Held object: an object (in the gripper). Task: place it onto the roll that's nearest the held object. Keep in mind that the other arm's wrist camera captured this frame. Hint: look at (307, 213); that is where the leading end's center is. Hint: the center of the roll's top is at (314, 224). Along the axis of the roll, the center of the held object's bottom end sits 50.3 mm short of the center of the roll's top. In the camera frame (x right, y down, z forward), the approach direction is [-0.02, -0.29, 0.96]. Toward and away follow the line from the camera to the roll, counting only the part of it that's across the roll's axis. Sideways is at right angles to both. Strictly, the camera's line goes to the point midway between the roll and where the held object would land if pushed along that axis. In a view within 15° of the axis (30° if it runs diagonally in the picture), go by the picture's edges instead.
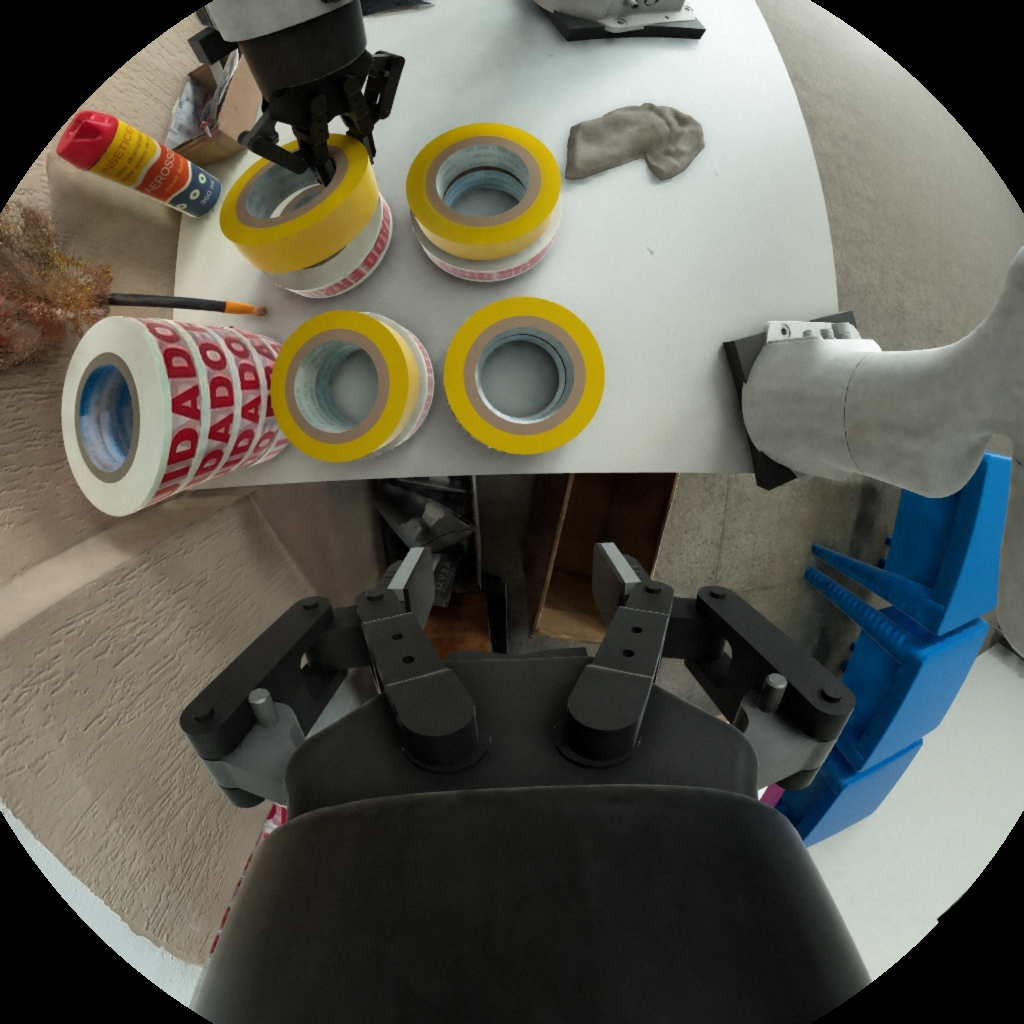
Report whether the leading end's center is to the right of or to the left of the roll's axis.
Right

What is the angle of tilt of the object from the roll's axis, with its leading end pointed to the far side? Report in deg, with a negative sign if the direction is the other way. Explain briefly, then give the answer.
Leading end at (307, 213)
30 mm back along its center line: (294, 191)
If it were straight, that would be at (291, 200)
The difference has a component of 4.7 px to the far side
At about 0.85 px/mm, that's 4.7 / 0.85 = 5.5 mm
Its tail end leans asin(5.5 / 30) = 11° that way, so its leading end points to the near side
Answer: -11

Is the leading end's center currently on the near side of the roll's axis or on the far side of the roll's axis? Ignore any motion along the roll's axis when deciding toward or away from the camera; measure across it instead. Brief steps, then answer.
Leading end at (307, 213), roll at (314, 224)
Gap along the axis ≈ 50.3 mm
Pushed straight on, it lands at (329, 231)
Its miss has a component of 15.8 px to the near side
Scale that way ≈ 0.77 px/mm
Offset = 15.8 / 0.77 = 20.5 mm
Answer: Near side

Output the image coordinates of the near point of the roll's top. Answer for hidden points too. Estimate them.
(358, 261)

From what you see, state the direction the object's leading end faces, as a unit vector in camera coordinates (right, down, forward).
[-0.06, 0.02, 1.00]

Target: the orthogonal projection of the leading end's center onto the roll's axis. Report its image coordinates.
(291, 206)
